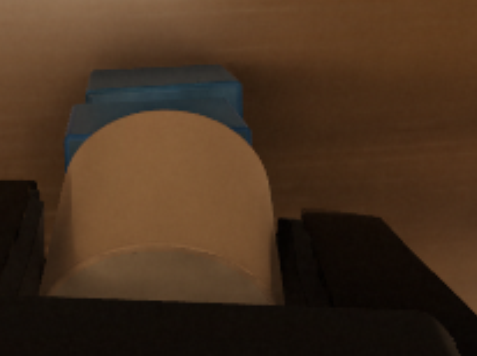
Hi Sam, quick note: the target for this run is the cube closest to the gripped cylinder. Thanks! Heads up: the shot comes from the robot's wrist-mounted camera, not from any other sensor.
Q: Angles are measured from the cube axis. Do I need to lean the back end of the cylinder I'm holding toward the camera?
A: Yes.

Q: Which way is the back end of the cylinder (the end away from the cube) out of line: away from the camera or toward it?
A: Away from the camera

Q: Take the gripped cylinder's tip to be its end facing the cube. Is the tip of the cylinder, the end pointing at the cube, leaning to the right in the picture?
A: Yes

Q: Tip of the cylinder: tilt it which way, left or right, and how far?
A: 8.7° to the left

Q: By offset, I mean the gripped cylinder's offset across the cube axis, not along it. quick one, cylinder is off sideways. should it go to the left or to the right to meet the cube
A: to the left

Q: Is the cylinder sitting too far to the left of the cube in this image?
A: No

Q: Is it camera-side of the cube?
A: Yes.
